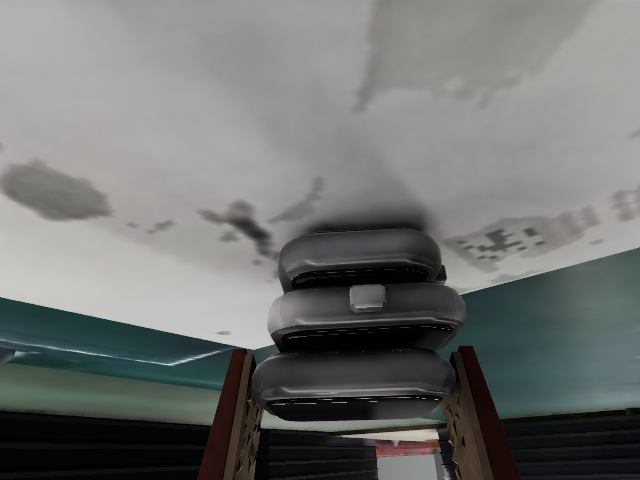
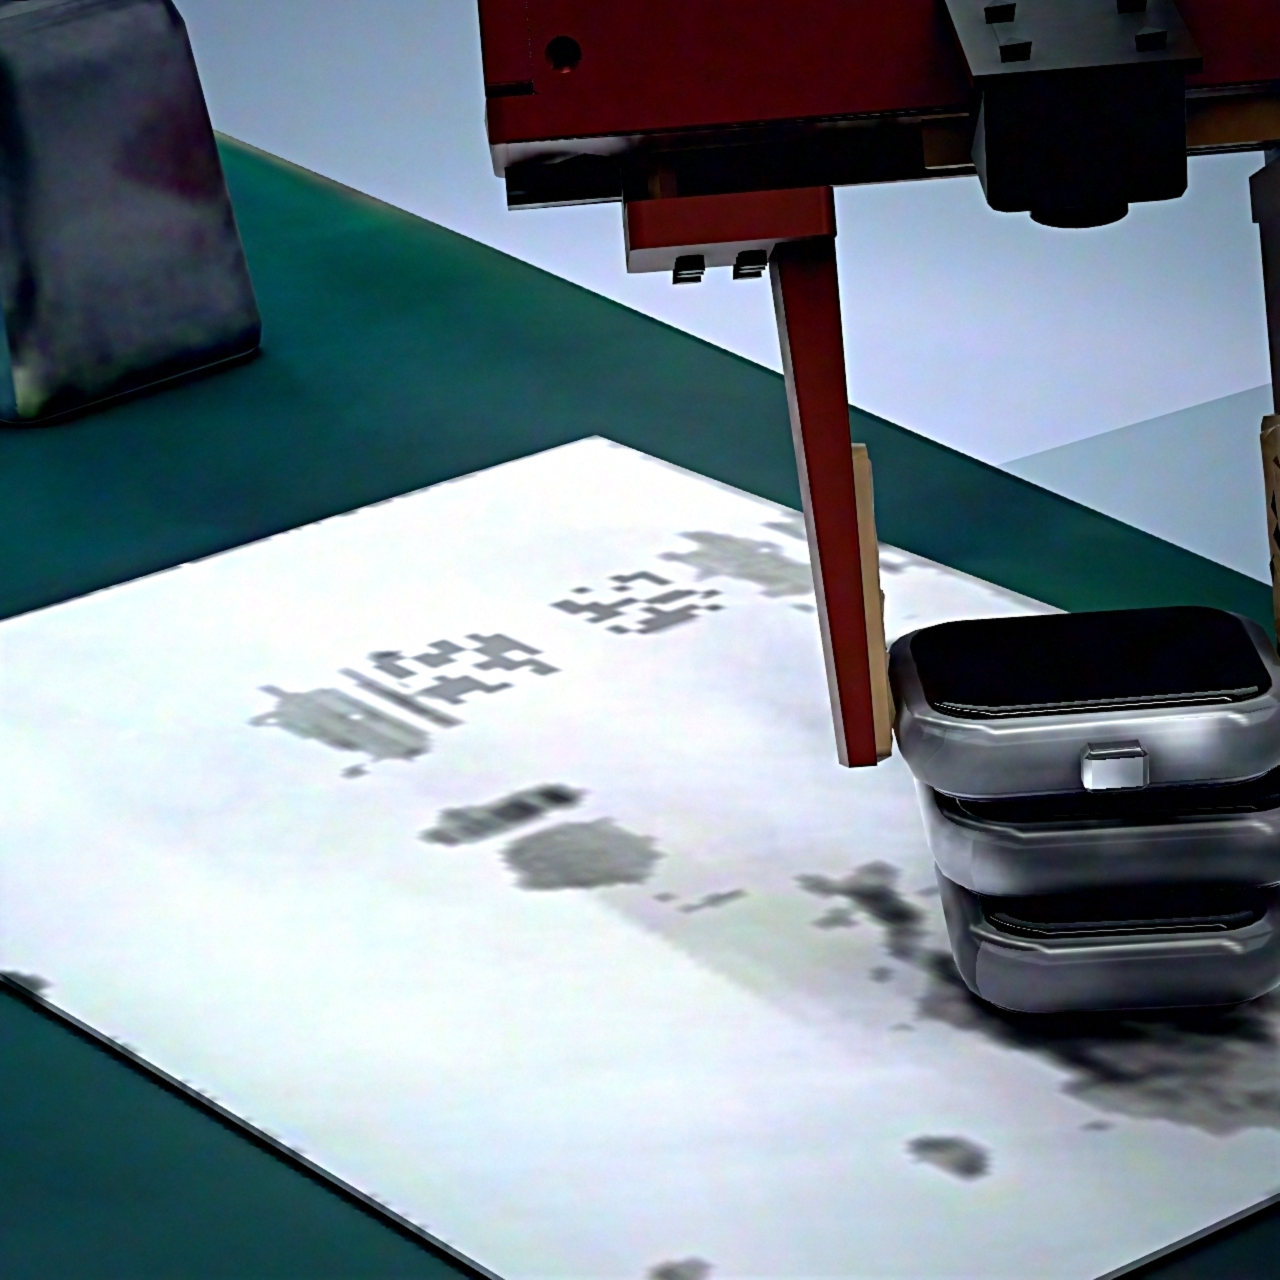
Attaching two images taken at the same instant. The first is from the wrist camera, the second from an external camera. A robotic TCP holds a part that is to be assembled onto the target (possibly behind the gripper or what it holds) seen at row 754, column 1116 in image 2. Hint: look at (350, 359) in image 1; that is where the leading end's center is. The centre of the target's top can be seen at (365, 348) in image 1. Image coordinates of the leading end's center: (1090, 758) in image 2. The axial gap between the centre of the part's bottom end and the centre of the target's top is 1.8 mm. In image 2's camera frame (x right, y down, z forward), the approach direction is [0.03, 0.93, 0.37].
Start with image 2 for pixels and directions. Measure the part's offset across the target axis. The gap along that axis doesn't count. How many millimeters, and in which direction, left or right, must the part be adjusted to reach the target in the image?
3.3 mm, right
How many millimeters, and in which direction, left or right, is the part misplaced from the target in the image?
3.3 mm, left
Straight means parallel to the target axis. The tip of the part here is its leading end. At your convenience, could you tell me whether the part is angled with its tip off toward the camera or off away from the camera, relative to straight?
Toward
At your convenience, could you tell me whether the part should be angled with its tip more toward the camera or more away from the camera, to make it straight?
Away
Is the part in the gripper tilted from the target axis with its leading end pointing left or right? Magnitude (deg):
1 deg right
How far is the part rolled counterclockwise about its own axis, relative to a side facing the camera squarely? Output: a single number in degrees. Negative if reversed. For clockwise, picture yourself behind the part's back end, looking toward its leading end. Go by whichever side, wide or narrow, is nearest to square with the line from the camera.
7
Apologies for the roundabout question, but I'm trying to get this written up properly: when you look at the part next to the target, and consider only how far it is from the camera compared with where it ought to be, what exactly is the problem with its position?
It's too close to the camera
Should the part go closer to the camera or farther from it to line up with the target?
Farther
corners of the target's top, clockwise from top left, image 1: (275, 335), (462, 325), (433, 358), (292, 365)
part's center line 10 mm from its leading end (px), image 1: (352, 396)
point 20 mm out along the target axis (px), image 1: (371, 427)
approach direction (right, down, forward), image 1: [-0.04, -0.89, 0.46]
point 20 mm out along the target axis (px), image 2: (1116, 611)
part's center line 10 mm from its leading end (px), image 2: (1088, 685)
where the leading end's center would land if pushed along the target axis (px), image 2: (1090, 770)
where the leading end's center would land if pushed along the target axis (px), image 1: (350, 353)
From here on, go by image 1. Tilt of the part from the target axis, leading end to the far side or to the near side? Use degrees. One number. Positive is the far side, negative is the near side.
2
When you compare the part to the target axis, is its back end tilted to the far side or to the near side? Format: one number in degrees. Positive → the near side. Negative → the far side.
2
